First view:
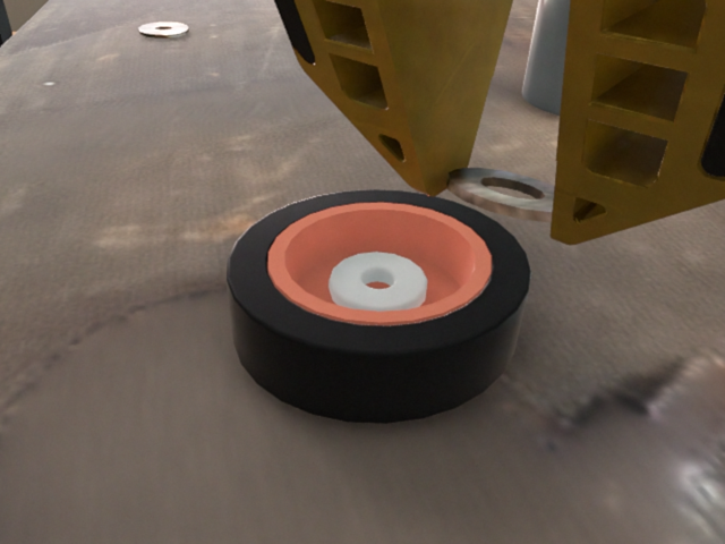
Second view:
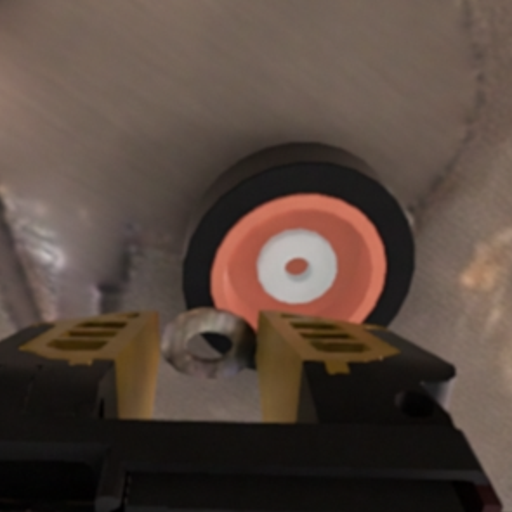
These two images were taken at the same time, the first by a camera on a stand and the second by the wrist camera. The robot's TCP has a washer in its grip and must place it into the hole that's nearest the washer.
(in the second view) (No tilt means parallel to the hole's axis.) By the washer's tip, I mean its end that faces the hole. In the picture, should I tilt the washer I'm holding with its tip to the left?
Yes

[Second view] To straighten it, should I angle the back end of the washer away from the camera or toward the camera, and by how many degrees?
Toward the camera, 12 degrees

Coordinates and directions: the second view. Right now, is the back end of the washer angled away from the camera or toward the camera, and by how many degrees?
Away from the camera, 12 degrees

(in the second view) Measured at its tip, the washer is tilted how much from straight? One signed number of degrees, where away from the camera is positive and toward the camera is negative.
-12°

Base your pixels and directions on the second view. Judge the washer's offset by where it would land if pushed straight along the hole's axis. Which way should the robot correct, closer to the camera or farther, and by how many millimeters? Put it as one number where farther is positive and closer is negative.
-4.5 mm

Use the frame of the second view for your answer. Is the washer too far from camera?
Yes

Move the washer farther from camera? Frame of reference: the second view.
No

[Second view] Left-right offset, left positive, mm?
26.6 mm
